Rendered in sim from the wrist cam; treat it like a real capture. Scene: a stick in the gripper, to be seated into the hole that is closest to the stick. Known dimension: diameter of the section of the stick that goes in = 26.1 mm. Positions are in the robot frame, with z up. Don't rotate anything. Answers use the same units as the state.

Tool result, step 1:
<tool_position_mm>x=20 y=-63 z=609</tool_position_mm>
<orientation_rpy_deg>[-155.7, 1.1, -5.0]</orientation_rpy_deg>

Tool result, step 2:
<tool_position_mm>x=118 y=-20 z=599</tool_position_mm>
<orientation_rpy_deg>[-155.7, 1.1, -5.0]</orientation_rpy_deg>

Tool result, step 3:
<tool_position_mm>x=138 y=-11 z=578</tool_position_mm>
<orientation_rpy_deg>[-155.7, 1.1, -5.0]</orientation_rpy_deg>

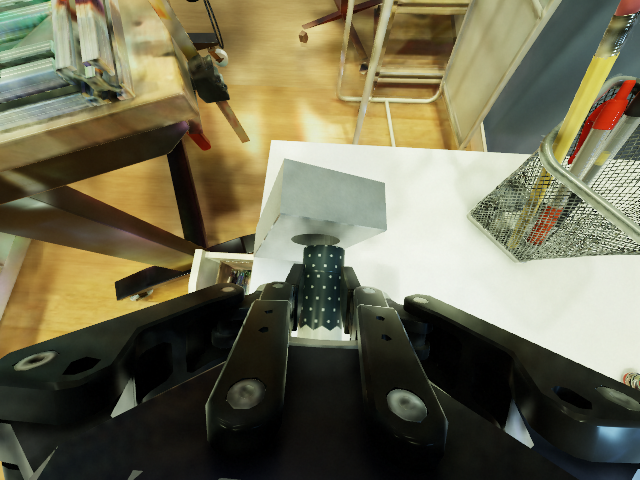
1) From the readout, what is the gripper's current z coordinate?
578 mm
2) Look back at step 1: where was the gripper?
x=20 y=-63 z=609
